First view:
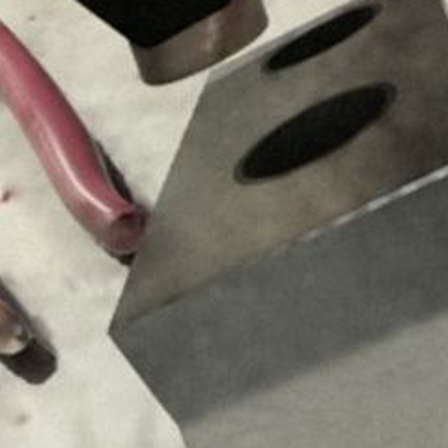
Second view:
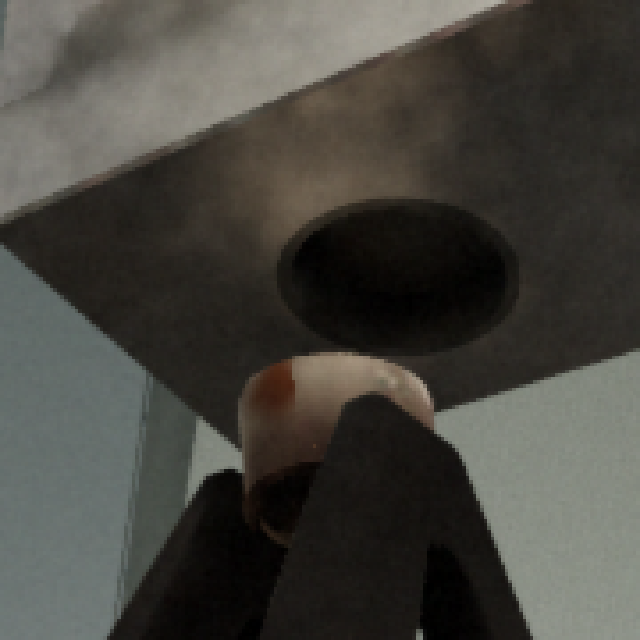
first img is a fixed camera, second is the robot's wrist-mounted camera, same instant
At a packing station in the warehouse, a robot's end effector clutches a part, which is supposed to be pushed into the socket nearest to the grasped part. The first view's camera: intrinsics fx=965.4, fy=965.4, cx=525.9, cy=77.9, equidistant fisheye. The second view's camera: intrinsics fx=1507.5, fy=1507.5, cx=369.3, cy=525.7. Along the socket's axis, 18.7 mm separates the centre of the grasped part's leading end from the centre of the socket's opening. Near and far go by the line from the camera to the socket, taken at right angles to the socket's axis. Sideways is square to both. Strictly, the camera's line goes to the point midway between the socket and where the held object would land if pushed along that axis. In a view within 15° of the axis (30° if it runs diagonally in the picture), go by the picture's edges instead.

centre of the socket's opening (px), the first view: [313, 131]
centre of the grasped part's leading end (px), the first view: [207, 53]
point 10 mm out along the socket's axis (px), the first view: [282, 74]
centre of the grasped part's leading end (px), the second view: [336, 403]
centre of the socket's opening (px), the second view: [399, 282]
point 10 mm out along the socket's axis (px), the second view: [402, 356]
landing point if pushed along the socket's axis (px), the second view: [334, 258]
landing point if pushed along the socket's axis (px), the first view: [270, 162]

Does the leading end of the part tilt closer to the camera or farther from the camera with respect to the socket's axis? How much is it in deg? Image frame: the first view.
2 degrees farther

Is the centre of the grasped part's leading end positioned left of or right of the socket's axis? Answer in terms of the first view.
left

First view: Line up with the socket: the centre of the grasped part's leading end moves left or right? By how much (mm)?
7.9 mm right

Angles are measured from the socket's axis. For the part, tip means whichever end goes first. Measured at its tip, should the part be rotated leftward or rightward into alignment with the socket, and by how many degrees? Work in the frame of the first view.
Rightward, 3°

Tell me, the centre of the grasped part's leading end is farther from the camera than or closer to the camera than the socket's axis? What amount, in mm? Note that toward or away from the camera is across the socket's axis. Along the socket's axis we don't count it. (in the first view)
2.5 mm closer

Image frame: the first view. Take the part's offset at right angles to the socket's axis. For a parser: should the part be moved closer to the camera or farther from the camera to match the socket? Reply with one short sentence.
It should be moved farther from the camera.
